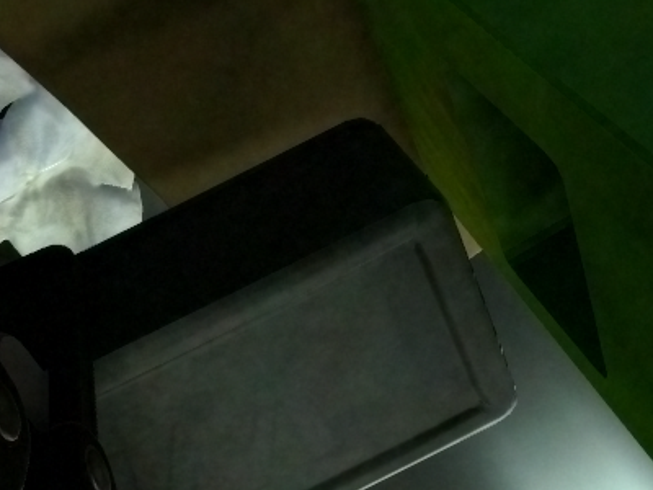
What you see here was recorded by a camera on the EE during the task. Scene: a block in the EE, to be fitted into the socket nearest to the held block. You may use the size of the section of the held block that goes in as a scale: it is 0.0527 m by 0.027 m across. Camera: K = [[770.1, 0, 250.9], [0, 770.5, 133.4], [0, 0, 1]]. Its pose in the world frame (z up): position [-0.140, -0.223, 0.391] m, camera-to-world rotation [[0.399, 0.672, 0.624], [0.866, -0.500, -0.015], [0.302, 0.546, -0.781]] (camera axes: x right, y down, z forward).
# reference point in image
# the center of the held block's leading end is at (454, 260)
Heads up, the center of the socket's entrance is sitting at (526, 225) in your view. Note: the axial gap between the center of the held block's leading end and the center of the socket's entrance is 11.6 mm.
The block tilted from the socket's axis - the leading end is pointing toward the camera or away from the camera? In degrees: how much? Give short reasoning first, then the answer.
Leading end at (454, 260)
50 mm back along its center line: (177, 399)
If it were straight, that would be at (187, 412)
The difference has a component of 3.3 px toward the camera
At about 1.6 px/mm, that's 3.3 / 1.6 = 2.1 mm
Its back end leans asin(2.1 / 50) = 2° that way, so its leading end points away from the camera
So: away, 2°
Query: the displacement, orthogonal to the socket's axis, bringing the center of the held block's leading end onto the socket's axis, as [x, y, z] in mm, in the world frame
[-3.6, 0.0, 3.7]
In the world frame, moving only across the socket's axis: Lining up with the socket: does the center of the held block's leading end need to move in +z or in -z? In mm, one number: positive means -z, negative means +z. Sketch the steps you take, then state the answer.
Move down in the image ≈ 0.9 mm, along [0.59, 0.00, 0.81]
Move away from the camera ≈ -5.0 mm, along [0.81, 0.00, -0.59]
z: 0.9 × 0.81 + -5.0 × -0.59 = 3.7 mm
So: -3.7
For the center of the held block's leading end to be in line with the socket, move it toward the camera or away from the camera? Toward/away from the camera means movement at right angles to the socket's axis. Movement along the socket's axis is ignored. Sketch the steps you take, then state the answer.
Leading end at (454, 260), socket at (526, 225)
Gap along the axis ≈ 11.6 mm
Pushed straight in, it lands at (517, 224)
Its miss has a component of 7.1 px away from the camera
Scale that way ≈ 1.4 px/mm
Offset = 7.1 / 1.4 = 5.1 mm
So: toward
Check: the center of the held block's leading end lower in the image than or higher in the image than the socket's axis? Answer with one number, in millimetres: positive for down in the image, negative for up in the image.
-0.9
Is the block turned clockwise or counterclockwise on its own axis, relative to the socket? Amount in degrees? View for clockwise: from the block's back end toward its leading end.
counterclockwise, 7°
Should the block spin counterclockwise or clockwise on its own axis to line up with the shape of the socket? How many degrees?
clockwise, 7°
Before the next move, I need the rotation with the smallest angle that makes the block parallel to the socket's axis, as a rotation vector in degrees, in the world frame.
[-1, 0, 4]
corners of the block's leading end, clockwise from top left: (380, 108), (456, 193), (526, 408), (453, 305)
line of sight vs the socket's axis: 77°
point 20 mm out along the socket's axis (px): (414, 289)
